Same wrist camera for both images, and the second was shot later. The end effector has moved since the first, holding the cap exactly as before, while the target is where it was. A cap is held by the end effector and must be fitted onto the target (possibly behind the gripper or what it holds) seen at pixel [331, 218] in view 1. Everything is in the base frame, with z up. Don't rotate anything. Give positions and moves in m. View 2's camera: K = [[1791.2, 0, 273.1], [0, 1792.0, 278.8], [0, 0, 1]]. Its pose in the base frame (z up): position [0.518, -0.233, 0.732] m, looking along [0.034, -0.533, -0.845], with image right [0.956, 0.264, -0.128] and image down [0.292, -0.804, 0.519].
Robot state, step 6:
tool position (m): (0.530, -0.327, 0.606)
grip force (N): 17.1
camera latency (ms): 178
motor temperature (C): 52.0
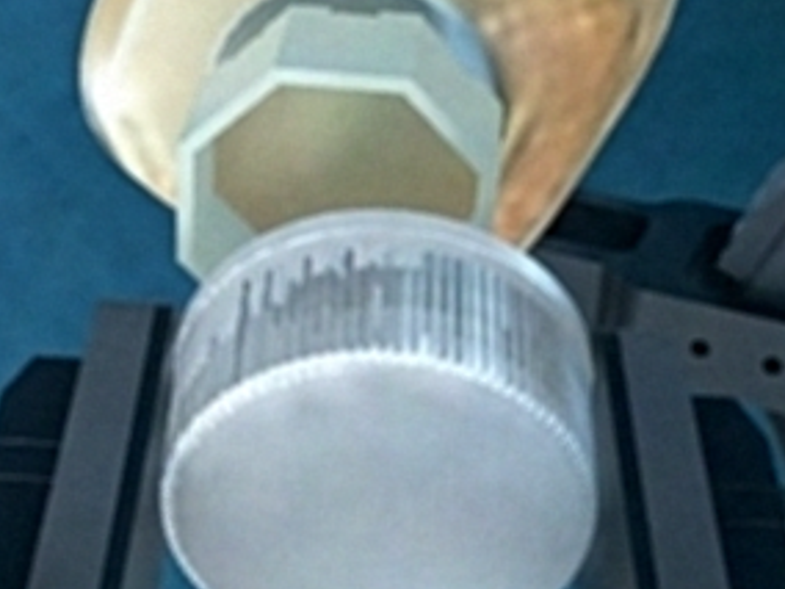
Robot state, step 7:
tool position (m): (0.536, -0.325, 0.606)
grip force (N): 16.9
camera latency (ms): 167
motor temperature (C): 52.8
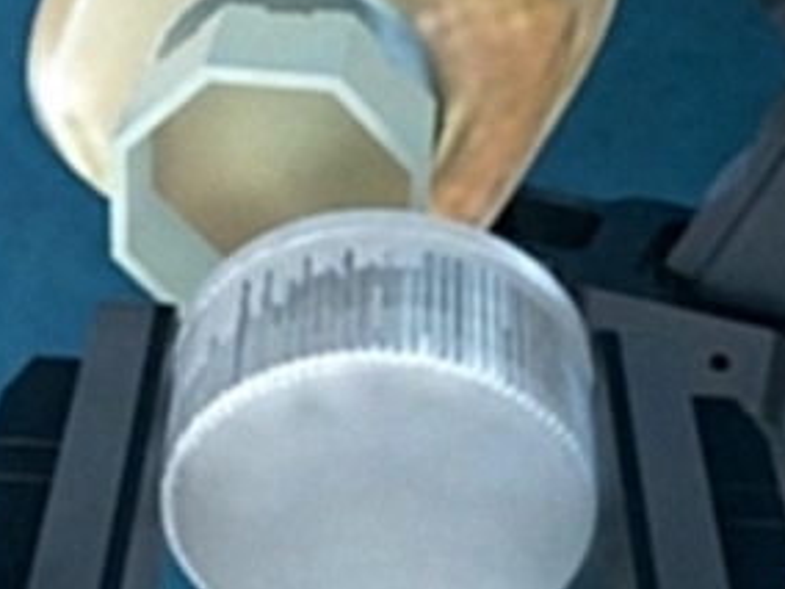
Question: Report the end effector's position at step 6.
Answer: (0.530, -0.327, 0.606)
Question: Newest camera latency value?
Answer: 167 ms
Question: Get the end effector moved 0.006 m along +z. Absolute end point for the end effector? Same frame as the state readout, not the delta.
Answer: (0.536, -0.325, 0.612)
